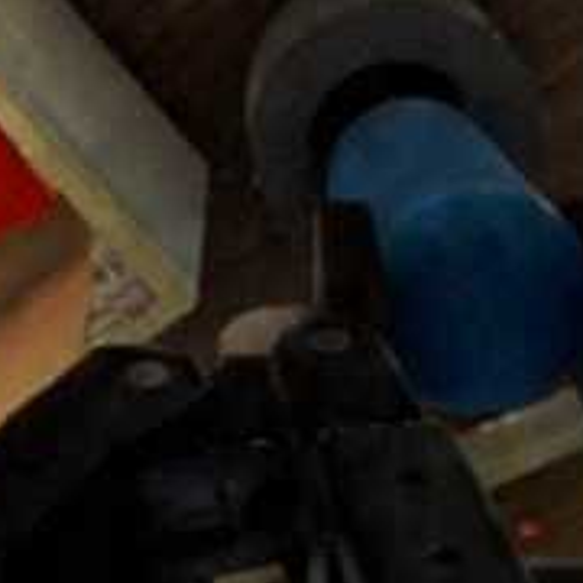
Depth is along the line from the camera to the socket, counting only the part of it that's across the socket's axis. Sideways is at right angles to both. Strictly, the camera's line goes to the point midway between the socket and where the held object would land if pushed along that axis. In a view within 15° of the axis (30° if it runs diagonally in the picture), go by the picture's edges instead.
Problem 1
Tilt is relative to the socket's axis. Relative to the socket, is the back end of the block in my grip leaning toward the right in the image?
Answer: Yes

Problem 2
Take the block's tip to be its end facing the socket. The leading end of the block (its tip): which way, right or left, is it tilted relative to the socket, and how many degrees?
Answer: Left, 3°

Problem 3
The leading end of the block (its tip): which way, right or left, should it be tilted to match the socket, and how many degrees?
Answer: Right, 3°

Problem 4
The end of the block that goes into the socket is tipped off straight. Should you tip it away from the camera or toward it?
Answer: toward

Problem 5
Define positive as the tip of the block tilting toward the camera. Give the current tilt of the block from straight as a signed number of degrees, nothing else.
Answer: -5

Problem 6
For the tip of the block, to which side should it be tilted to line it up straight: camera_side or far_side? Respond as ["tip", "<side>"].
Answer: ["tip", "camera_side"]

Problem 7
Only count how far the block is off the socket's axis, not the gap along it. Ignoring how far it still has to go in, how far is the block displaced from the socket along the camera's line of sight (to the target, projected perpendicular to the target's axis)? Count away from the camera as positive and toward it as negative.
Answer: +6.1 mm

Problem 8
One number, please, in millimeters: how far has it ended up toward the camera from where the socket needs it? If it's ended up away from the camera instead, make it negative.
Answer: -6.1 mm
